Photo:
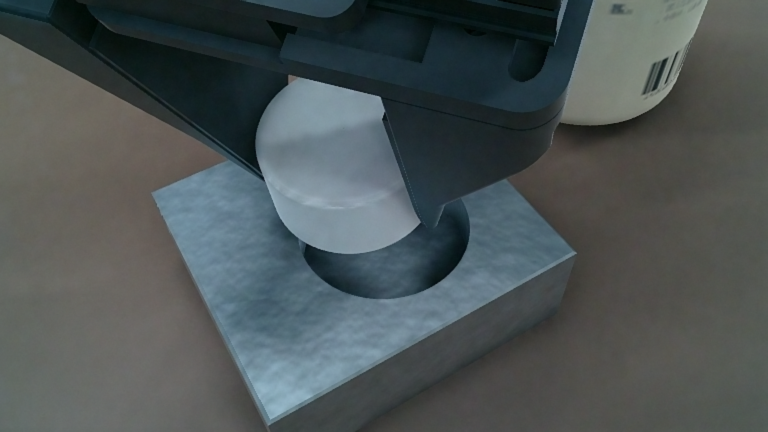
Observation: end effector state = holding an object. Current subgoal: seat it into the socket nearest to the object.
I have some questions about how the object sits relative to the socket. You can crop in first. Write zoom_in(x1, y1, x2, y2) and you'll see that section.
zoom_in(180, 0, 530, 350)
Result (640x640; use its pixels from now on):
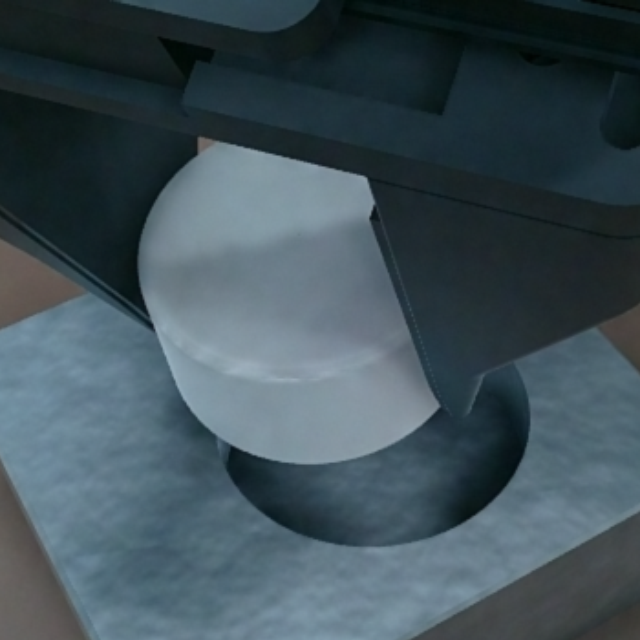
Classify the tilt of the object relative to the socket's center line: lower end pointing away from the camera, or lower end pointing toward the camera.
Away
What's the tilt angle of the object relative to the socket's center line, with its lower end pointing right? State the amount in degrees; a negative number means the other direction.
3
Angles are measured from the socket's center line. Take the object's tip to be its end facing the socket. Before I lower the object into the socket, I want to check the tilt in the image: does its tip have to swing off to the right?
No
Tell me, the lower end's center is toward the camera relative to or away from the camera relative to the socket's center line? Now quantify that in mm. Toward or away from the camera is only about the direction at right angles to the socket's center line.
Away, 7.3 mm
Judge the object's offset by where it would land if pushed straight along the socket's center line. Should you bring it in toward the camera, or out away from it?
In toward the camera
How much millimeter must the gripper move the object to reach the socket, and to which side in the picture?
6.0 mm to the right
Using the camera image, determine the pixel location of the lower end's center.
(319, 330)
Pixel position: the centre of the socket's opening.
(372, 411)
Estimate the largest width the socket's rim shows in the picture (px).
314 px
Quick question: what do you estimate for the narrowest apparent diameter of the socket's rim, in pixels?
250 px
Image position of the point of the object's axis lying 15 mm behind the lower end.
(305, 261)
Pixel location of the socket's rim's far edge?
(362, 296)
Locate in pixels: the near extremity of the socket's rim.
(384, 546)
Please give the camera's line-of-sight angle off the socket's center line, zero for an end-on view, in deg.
37 degrees
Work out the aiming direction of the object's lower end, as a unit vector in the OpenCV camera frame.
[0.08, 0.50, 0.86]
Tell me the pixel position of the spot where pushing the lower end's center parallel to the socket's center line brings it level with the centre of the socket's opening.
(323, 372)
